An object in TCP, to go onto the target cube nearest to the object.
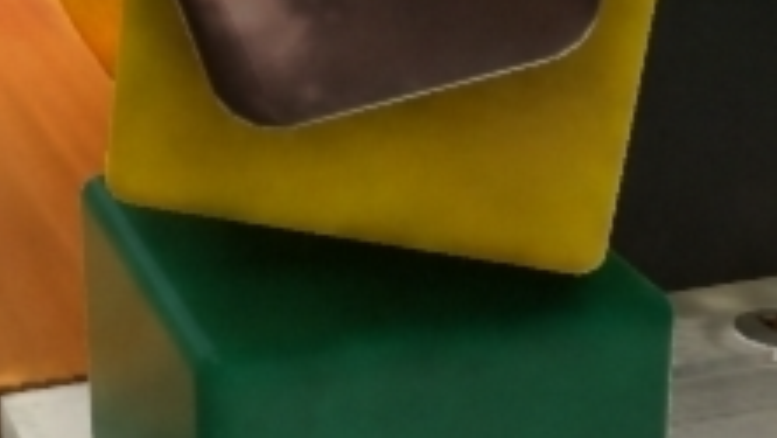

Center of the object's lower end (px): (352, 152)
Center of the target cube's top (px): (352, 223)
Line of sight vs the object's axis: 66.9 degrees
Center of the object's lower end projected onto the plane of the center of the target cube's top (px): (351, 192)

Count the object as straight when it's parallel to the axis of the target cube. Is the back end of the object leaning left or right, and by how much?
Right, 6.0°

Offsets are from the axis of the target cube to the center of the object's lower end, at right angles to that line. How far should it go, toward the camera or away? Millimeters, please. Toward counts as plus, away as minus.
+5.0 mm

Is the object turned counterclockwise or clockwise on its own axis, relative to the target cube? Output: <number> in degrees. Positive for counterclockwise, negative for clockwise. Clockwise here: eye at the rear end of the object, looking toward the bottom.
-24.2
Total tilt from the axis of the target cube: 6.1 degrees
